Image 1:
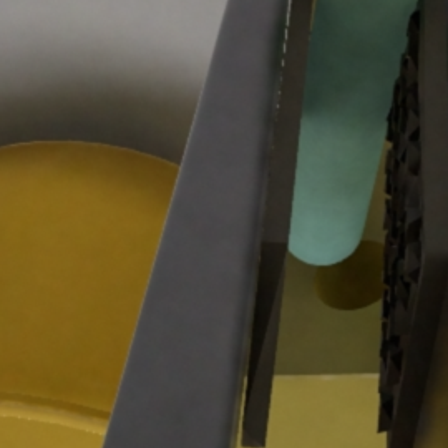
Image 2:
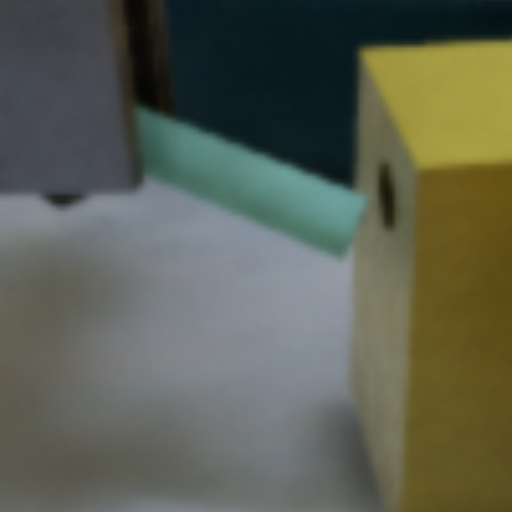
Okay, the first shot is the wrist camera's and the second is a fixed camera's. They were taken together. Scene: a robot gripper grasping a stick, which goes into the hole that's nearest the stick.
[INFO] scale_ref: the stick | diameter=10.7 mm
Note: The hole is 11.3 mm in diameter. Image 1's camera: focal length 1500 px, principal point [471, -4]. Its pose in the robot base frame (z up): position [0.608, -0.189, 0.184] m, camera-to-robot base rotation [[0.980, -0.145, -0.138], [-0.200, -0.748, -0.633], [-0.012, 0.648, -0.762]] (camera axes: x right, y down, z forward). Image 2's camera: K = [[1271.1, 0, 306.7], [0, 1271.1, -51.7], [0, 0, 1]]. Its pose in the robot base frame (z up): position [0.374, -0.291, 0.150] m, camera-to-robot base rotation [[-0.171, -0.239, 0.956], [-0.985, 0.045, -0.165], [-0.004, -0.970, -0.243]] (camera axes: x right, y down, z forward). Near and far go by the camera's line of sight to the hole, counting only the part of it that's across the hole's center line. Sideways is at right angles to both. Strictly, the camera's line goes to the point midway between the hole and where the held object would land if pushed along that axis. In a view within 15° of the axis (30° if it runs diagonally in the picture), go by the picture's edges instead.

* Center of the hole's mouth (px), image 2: [386, 196]
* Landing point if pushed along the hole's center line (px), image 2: [391, 226]
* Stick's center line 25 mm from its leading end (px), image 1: [337, 148]
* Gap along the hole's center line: 6 mm
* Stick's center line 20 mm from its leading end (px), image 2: [242, 181]
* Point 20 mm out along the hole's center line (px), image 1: [315, 170]
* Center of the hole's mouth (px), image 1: [356, 274]

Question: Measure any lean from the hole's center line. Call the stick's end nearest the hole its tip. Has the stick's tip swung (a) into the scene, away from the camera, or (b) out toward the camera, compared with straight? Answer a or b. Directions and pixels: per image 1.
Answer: a

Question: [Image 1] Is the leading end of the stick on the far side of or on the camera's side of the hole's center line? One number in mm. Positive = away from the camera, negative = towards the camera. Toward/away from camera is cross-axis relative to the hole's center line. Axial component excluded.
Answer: 5

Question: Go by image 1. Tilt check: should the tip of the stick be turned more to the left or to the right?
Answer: right

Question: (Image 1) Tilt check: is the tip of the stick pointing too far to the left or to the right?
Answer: left
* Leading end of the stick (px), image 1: [321, 226]
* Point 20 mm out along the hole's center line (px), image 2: [266, 205]

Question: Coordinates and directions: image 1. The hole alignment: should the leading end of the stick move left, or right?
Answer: Right
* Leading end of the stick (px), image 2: [356, 229]
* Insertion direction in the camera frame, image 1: [0.20, 0.75, 0.63]
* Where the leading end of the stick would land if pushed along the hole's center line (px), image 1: [333, 255]

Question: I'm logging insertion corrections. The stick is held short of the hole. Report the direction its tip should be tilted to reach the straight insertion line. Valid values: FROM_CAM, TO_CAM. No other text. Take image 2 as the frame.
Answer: FROM_CAM

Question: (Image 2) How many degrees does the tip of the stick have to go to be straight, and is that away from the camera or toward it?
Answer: 10°, away from the camera
